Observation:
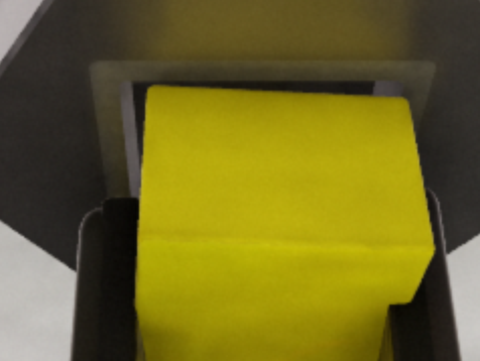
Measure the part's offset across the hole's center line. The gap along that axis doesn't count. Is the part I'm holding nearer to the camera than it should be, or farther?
It's nearer than it should be.

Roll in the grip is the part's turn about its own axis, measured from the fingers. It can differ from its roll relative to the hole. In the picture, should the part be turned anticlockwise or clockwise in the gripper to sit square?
anticlockwise

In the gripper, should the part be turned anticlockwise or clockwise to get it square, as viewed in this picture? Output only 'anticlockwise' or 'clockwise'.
anticlockwise

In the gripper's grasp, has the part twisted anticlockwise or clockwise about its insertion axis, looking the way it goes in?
Clockwise

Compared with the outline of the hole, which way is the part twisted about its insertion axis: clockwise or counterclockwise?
It's twisted clockwise.

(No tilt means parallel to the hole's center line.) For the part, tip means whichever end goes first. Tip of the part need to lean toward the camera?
Yes

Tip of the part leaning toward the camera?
No

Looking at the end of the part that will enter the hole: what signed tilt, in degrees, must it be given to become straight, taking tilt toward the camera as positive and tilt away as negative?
2°
